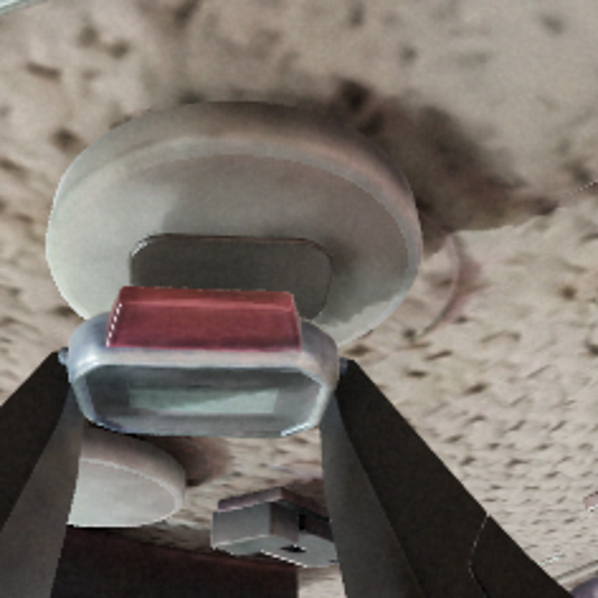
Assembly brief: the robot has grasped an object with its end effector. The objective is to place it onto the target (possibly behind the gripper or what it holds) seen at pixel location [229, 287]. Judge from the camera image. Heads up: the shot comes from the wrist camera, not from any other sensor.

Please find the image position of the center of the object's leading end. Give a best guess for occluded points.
(203, 355)
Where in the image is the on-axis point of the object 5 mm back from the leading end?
(202, 388)
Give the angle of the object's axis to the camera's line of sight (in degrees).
65°
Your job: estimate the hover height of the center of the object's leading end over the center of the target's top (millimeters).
12.3 mm
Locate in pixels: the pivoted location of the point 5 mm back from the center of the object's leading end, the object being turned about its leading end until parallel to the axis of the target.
(202, 387)
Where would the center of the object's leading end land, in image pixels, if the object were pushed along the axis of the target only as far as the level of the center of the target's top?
(206, 284)
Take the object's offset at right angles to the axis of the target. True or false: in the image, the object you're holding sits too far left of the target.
True
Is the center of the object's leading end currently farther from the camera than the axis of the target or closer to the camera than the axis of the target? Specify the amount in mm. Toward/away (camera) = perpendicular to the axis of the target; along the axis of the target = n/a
closer, 0.7 mm
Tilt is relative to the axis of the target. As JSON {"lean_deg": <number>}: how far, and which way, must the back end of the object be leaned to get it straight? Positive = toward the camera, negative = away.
{"lean_deg": 5}
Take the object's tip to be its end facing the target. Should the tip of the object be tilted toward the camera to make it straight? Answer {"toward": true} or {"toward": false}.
{"toward": false}
